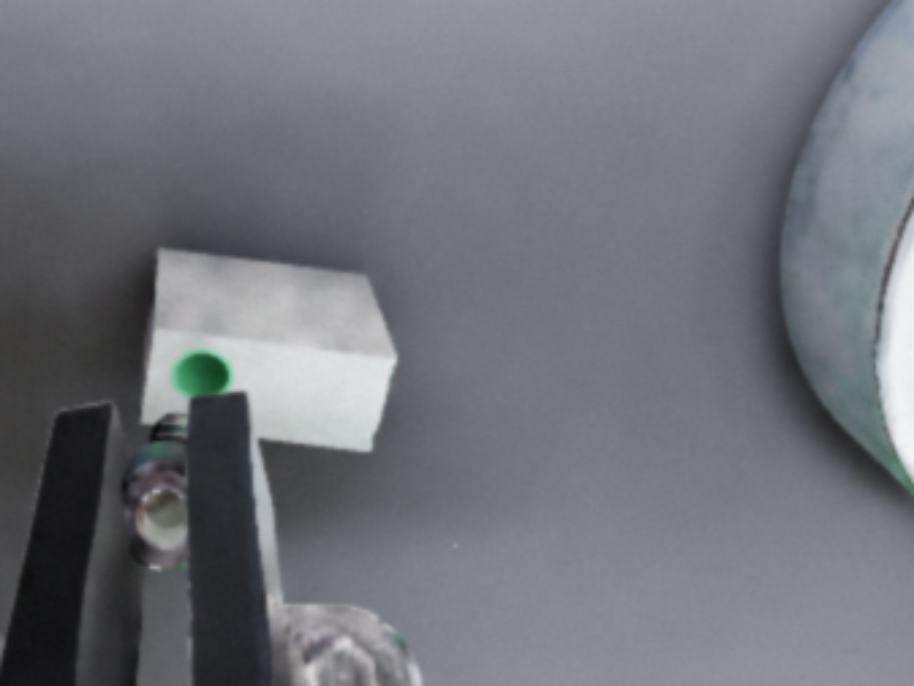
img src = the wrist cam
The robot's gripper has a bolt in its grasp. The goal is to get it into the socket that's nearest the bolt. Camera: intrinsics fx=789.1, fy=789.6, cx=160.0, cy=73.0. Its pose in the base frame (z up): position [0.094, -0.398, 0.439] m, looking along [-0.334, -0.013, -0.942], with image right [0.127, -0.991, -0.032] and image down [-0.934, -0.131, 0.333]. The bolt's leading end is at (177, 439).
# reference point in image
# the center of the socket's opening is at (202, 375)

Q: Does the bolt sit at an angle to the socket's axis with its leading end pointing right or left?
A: right
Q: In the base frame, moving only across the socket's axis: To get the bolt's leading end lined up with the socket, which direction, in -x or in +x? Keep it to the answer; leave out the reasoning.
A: +x
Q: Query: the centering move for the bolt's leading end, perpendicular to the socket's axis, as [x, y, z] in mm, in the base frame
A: [4.0, -3.4, 0.0]
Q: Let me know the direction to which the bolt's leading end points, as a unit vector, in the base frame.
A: [-0.38, -0.11, -0.92]
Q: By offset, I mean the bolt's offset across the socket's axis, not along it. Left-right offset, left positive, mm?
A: 3.9 mm
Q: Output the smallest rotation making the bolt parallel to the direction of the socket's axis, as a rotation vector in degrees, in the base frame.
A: [6, -23, 0]
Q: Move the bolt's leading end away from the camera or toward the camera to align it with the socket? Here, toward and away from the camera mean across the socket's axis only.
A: toward
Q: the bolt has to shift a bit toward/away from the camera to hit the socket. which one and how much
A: toward, 3.4 mm
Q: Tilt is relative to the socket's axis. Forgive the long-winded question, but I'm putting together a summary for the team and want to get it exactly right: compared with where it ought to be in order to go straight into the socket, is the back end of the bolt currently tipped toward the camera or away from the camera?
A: Toward
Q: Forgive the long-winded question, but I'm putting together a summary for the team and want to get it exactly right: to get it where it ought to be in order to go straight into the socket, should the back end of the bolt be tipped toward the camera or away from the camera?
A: Away
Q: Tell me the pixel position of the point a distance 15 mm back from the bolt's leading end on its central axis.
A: (169, 484)
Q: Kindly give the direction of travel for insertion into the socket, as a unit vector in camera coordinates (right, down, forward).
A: [0.03, -0.33, 0.94]
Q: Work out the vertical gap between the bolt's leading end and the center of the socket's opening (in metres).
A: 0.0098 m
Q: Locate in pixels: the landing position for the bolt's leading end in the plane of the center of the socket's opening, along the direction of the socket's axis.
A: (178, 392)
